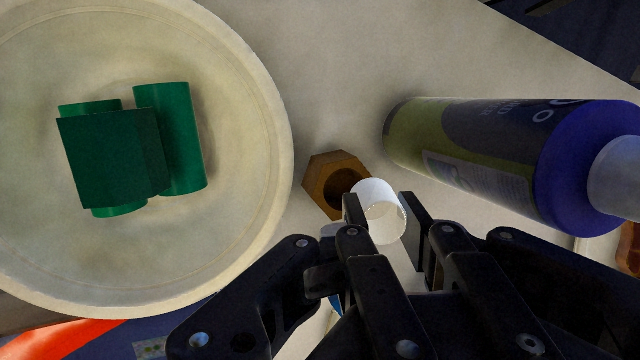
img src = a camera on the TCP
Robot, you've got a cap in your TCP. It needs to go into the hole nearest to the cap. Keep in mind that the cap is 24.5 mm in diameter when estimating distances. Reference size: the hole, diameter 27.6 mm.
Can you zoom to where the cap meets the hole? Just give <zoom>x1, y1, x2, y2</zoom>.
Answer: <zoom>300, 100, 430, 230</zoom>
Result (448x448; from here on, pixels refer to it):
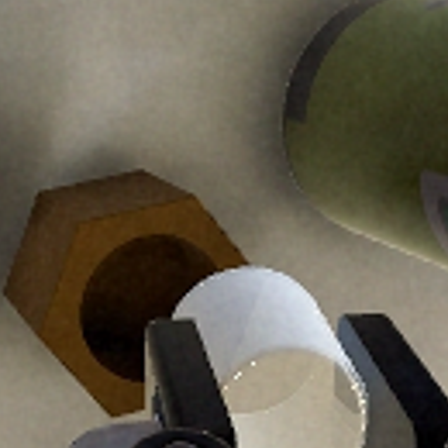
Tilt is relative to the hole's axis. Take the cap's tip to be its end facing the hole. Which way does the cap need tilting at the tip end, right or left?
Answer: Left
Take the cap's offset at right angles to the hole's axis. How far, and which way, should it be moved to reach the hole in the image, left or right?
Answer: 3.0 mm left
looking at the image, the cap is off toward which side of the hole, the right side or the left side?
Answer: the right side
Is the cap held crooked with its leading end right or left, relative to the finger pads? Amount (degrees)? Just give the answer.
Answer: 0 degrees
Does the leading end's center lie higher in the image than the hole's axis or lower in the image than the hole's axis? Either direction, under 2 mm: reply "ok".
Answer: Higher
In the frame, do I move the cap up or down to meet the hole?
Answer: down
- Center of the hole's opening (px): [154, 309]
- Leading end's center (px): [245, 343]
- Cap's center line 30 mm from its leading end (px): [286, 420]
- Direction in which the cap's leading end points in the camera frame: [-0.04, -0.28, 0.96]
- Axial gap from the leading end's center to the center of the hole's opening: 34.6 mm
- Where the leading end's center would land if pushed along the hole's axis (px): [170, 288]
